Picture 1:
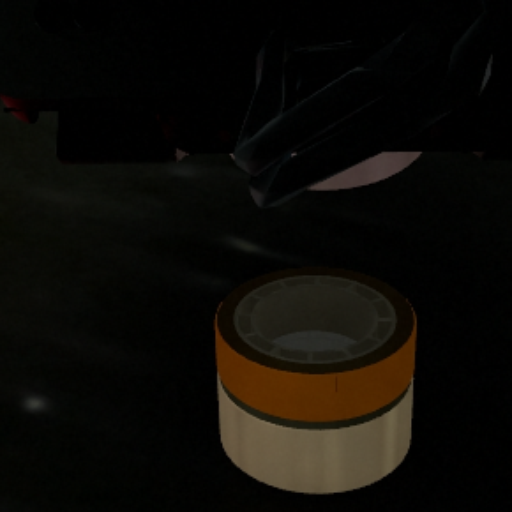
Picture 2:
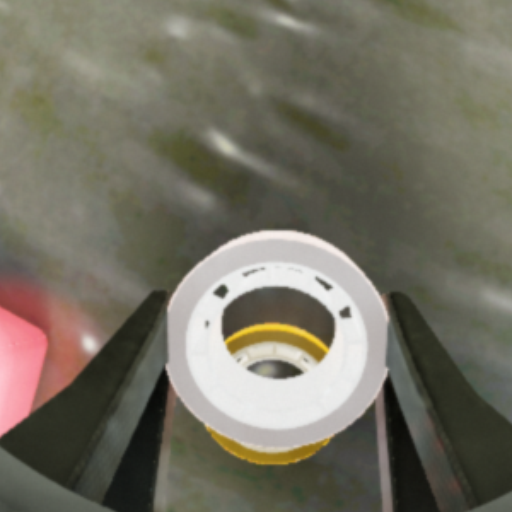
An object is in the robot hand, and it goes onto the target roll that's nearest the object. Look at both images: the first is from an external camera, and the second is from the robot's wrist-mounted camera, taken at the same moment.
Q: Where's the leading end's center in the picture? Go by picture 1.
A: (324, 131)
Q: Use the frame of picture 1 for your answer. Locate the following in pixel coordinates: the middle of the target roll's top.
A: (314, 317)
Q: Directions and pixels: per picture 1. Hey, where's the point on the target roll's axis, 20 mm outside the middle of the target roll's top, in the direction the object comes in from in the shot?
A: (314, 237)
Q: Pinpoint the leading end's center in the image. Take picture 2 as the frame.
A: (278, 326)
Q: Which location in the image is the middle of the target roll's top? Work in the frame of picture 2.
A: (271, 399)
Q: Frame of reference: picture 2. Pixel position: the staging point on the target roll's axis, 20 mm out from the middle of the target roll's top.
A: (268, 418)
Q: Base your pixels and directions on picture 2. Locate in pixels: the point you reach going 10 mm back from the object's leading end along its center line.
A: (277, 339)
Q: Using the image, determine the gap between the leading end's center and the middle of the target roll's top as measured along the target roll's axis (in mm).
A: 32.0 mm
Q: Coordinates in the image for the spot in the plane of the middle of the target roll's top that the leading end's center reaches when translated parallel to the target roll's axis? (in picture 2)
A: (281, 313)
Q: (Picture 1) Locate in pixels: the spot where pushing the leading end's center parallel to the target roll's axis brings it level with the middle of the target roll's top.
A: (324, 256)
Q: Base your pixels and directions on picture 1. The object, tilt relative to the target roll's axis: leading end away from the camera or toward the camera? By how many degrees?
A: away, 8°
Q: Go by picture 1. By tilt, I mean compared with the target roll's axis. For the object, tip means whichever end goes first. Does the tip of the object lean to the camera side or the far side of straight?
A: It leans to the far side, by 8°.
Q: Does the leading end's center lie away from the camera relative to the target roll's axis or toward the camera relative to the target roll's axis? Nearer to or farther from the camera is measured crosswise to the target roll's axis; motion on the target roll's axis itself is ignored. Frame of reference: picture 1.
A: away
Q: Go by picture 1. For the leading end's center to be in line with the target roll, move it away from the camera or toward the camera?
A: toward
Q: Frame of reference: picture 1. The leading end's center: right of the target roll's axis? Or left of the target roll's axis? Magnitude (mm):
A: right, 2.3 mm
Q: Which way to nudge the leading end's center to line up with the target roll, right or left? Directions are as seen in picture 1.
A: left
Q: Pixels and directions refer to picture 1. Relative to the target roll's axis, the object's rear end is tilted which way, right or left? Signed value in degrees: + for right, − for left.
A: 0
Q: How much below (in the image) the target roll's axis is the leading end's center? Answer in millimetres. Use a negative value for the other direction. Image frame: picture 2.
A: -25.6
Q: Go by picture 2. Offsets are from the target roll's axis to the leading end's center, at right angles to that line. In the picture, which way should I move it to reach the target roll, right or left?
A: left
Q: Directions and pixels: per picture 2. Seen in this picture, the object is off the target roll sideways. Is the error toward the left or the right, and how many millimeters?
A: Toward the right, 2.6 mm
